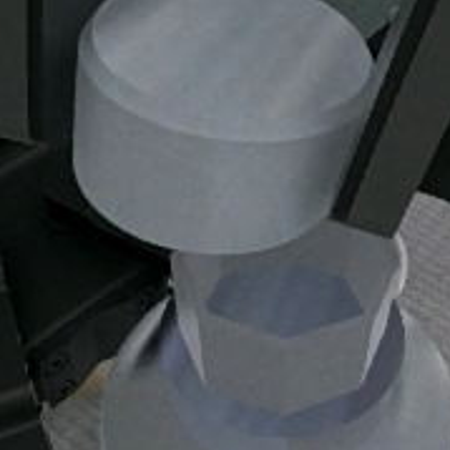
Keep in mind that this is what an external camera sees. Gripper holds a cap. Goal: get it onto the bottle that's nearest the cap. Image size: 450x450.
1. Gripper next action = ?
Swing the cap's upper end 10 deg left, pivoting on its lower end. Move the cap 8.8 mm right and 10.9 mm towards the camera. Then push it straight on.
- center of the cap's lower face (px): (208, 155)
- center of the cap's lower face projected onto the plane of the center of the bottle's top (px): (209, 192)
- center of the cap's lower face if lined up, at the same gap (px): (287, 218)
